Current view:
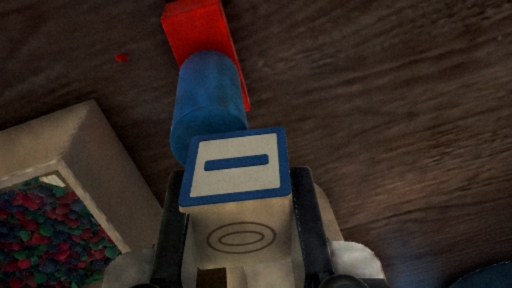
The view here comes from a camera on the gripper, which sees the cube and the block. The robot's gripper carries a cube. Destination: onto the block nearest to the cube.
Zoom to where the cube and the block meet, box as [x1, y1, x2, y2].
[110, 40, 350, 280]
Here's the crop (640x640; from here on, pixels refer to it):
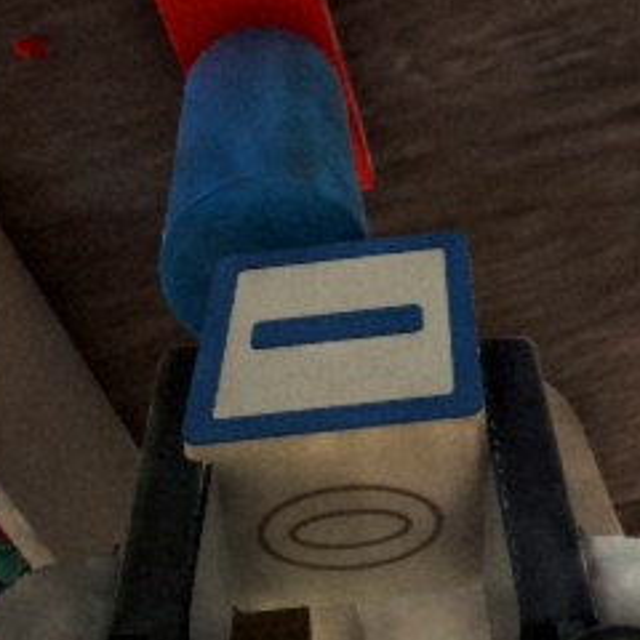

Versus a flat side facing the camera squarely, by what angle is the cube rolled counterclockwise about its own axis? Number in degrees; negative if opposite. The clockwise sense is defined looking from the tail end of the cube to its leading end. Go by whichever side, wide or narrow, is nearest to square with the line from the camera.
+5

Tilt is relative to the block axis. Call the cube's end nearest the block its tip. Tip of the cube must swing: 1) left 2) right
1

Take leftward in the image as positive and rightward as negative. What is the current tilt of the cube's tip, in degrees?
-4°

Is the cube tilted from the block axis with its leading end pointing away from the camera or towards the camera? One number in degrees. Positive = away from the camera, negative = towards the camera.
-7

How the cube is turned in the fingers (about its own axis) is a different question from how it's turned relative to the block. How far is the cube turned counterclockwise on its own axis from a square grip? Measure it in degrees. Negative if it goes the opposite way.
+5
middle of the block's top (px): (267, 275)
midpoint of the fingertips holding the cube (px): (349, 393)
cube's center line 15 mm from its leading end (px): (357, 425)
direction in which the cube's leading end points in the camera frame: [-0.04, -0.64, 0.77]
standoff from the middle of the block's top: 15.4 mm
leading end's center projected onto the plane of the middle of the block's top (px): (346, 270)
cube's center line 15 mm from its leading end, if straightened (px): (365, 413)
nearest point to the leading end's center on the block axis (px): (268, 342)
